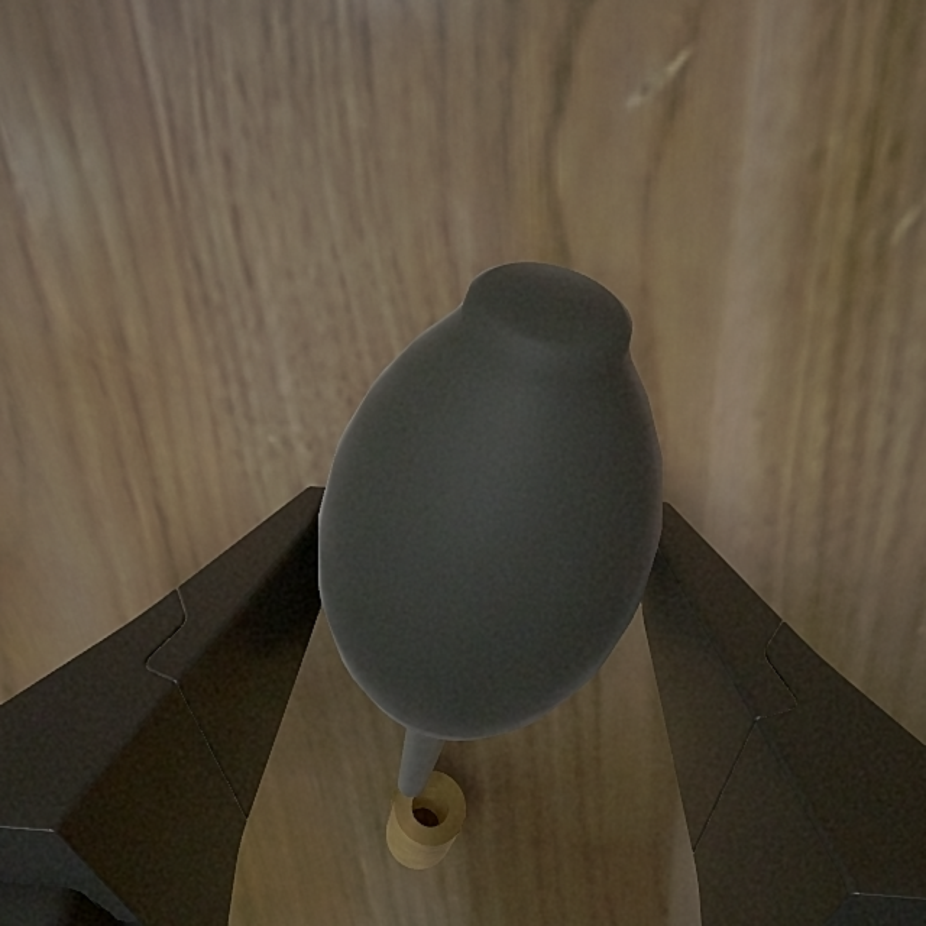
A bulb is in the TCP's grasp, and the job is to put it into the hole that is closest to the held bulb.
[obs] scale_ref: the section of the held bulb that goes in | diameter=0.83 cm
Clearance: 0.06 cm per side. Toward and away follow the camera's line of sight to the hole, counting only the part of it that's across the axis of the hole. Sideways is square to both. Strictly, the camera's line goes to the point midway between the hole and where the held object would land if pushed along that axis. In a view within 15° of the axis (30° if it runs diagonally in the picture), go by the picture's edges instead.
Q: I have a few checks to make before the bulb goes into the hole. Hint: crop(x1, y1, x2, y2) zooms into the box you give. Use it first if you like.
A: crop(330, 710, 480, 860)
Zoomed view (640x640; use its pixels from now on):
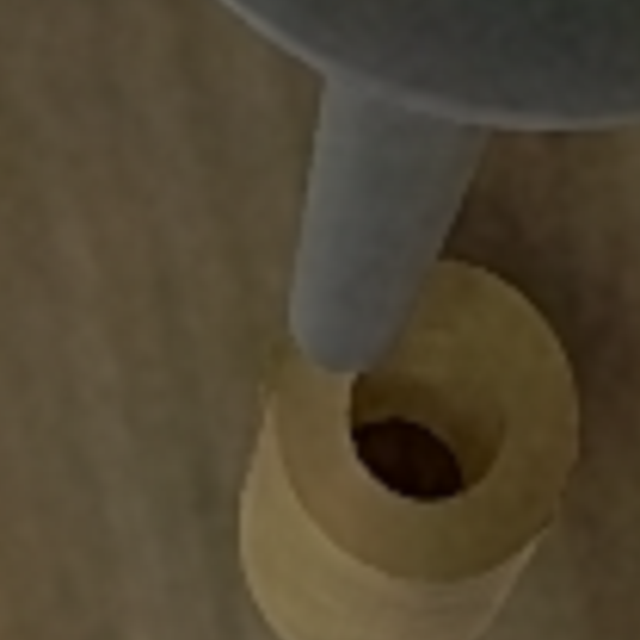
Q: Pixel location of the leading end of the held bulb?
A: x=345, y=323
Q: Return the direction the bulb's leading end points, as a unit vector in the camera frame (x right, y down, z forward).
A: [-0.17, 0.73, 0.66]
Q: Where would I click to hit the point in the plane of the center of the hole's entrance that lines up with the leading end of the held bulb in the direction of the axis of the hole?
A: x=324, y=385
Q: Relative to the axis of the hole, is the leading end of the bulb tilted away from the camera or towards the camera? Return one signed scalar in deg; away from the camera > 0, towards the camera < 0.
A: -8
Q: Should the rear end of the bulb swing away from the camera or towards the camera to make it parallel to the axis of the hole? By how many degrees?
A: Towards, 8 deg
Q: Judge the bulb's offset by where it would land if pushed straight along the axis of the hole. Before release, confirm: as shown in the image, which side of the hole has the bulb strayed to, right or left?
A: Left
